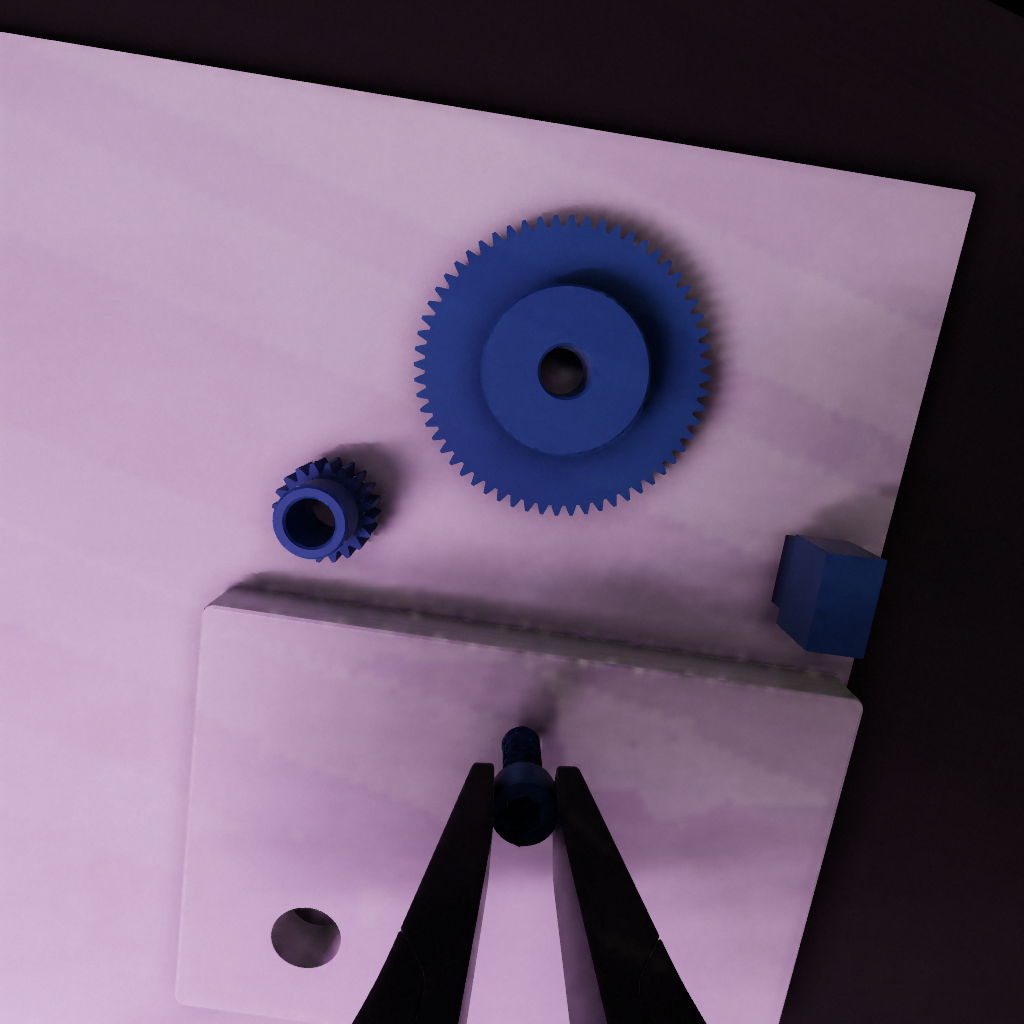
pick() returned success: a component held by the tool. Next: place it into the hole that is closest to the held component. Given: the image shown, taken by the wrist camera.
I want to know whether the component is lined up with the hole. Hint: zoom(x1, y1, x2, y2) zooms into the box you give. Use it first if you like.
zoom(420, 660, 610, 850)
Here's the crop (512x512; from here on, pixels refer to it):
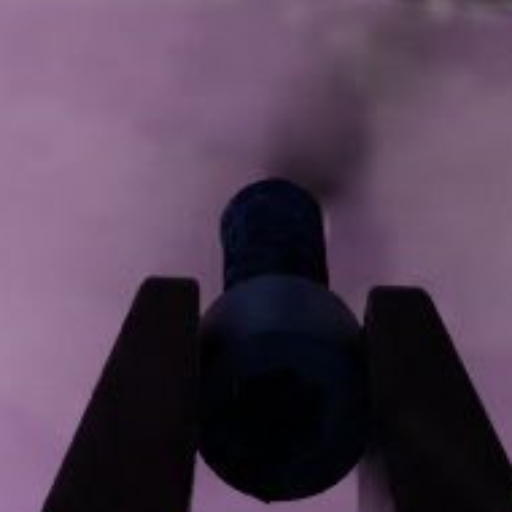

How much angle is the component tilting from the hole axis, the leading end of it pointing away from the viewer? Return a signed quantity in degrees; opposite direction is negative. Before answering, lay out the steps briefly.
Leading end at [272, 222]
20 mm back along its center line: [276, 350]
If it were straight, that would be at [274, 363]
The difference has a component of 13.0 px toward the viewer
At about 12.52 px/mm, that's 13.0 / 12.52 = 1.0 mm
Its back end leans asin(1.0 / 20) = 3° that way, so its leading end points away from the viewer
Answer: +3

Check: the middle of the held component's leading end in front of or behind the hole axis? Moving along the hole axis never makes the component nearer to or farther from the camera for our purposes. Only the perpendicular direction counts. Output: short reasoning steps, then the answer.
Leading end at [272, 222], hole at [274, 231]
Gap along the axis ≈ 4.0 mm
Pushed straight in, it lands at [272, 198]
Its miss has a component of 32.3 px toward the viewer
Scale that way ≈ 10.87 px/mm
Offset = 32.3 / 10.87 = 3.0 mm
Answer: In front
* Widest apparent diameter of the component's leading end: 101 px
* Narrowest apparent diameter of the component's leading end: 94 px
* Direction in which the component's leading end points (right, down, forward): [0.00, -0.14, 0.99]
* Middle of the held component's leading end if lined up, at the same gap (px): [274, 255]
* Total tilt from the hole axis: 3°
